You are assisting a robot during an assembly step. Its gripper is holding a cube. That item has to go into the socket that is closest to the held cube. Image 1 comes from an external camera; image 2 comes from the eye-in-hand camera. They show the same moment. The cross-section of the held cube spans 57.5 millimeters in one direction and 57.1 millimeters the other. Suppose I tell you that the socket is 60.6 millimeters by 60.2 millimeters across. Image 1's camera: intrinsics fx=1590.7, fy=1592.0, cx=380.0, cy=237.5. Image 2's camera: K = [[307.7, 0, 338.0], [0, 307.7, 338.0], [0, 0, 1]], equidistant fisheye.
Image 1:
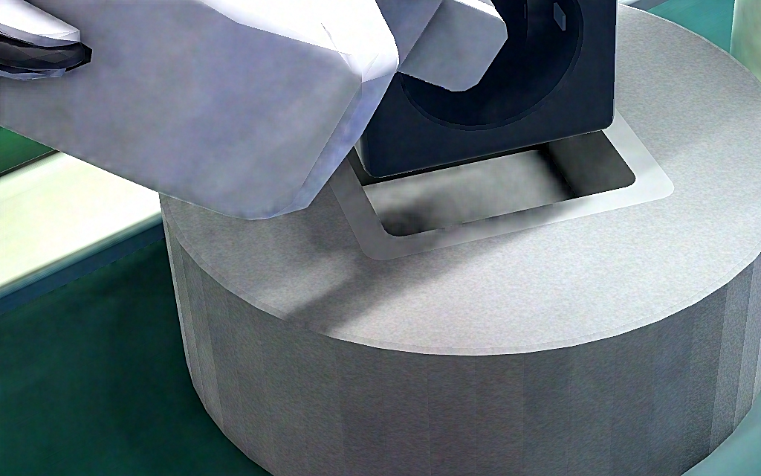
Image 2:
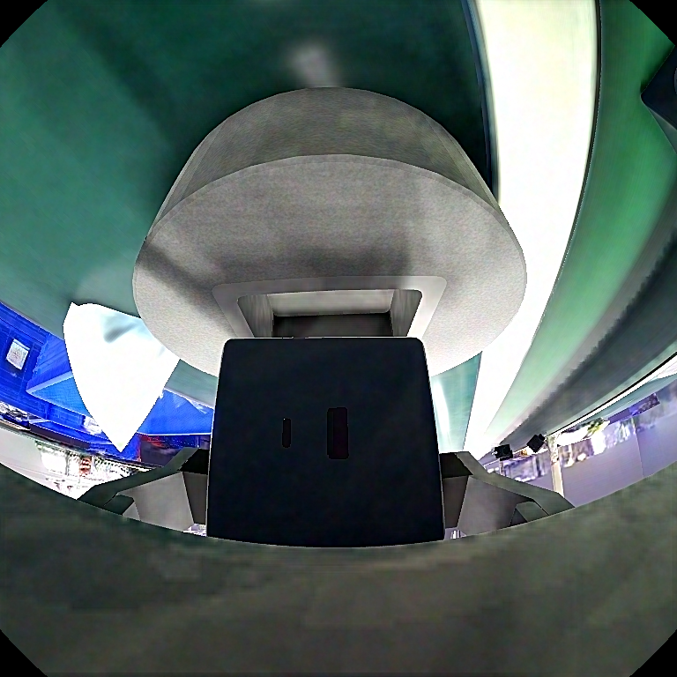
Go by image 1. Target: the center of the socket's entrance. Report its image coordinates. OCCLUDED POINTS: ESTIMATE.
(472, 139)
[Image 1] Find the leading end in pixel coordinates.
(457, 92)
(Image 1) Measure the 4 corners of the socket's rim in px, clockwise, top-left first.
(318, 99), (545, 53), (641, 183), (387, 239)
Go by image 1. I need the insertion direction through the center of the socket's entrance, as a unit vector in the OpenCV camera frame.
[0.05, 0.79, 0.62]
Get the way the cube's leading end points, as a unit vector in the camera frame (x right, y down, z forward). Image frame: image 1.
[0.07, 0.77, 0.63]
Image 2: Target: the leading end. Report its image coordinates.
(324, 372)
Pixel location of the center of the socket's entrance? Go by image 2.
(331, 337)
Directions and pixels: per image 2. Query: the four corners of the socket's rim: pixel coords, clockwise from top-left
(233, 295), (425, 288), (395, 364), (271, 368)
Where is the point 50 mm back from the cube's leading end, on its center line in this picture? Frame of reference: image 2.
(326, 518)
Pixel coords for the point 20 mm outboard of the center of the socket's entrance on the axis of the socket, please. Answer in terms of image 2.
(333, 386)
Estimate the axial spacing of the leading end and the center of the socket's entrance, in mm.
16.1 mm
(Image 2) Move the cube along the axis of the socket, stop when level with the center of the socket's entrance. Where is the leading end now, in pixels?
(323, 331)
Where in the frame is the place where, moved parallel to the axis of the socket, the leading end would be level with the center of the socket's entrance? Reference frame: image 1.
(458, 149)
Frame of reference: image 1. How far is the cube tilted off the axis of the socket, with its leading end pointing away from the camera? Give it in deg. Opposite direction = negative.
1
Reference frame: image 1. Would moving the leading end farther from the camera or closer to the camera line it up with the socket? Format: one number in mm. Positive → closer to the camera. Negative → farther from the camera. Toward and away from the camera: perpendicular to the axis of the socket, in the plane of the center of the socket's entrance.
-4.1
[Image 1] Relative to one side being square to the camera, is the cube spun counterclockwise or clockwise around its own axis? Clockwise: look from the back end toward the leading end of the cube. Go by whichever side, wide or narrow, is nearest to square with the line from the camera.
counterclockwise
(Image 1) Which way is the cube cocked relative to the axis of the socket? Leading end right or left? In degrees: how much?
right, 1 degree
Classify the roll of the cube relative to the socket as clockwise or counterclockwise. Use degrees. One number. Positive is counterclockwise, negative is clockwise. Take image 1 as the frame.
-2
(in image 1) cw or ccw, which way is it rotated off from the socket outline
cw
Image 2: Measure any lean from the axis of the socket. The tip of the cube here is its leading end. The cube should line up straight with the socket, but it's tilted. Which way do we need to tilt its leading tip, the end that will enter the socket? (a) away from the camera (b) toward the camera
b
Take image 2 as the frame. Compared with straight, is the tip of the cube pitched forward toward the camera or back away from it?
The tip is pitched back away from the camera.
